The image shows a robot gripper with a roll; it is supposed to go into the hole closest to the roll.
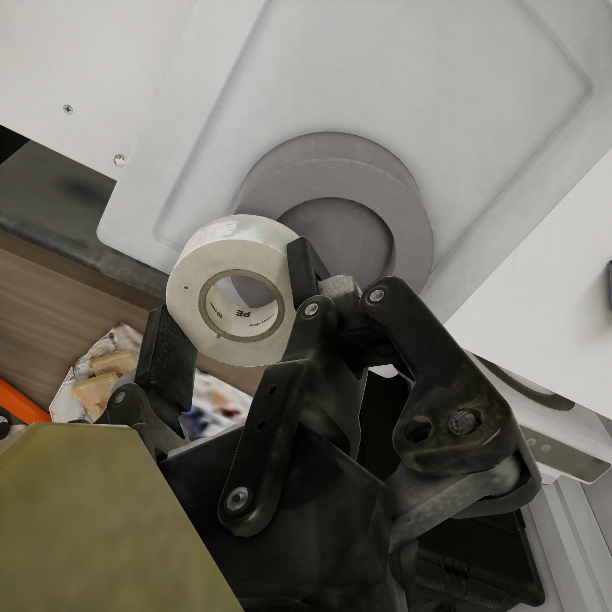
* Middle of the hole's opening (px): (329, 258)
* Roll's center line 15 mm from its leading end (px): (243, 300)
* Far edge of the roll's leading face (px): (247, 336)
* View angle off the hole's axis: 31 degrees
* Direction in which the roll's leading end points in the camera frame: [0.06, -0.54, 0.84]

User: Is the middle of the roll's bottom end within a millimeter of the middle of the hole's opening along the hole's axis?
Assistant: No
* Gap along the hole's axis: 30.0 mm
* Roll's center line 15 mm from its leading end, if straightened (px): (245, 301)
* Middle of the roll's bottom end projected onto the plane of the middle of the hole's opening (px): (256, 241)

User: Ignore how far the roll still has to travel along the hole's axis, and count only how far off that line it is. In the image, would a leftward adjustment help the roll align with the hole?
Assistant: No

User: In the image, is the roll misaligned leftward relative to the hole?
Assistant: Yes

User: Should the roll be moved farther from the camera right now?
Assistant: Yes

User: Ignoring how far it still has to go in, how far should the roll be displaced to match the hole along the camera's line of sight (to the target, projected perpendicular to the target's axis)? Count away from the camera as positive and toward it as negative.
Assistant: +5.7 mm

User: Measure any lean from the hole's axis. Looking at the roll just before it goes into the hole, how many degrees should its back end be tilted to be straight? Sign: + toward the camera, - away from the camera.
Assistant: -3°

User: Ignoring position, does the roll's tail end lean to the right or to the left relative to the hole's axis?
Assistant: Left
